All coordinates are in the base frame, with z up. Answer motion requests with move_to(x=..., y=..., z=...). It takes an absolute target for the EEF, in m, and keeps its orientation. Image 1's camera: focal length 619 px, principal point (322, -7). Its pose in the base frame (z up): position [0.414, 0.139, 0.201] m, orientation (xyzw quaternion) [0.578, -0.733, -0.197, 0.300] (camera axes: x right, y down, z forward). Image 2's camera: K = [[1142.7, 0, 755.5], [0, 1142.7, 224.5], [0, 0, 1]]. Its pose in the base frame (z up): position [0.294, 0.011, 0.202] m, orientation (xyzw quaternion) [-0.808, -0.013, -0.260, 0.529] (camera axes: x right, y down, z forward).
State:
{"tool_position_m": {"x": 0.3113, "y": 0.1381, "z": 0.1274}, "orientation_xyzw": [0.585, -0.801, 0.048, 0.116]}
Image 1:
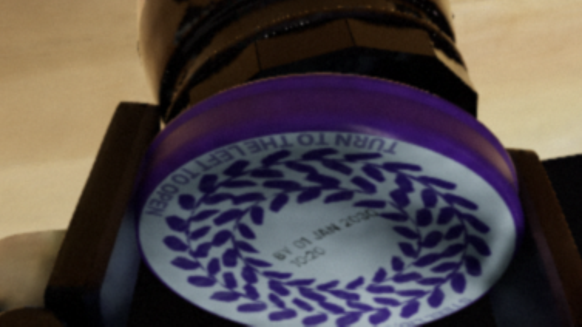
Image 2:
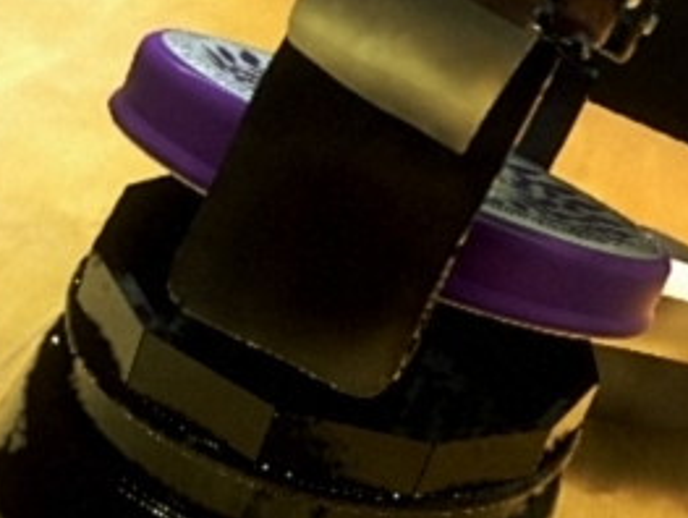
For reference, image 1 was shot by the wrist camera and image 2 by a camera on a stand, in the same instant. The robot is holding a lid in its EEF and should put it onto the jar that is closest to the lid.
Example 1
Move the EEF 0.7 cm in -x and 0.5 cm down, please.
move_to(x=0.3043, y=0.1381, z=0.1224)
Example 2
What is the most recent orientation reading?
[0.585, -0.801, 0.048, 0.116]
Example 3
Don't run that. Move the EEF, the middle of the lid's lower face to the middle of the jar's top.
move_to(x=0.3108, y=0.1354, z=0.1187)
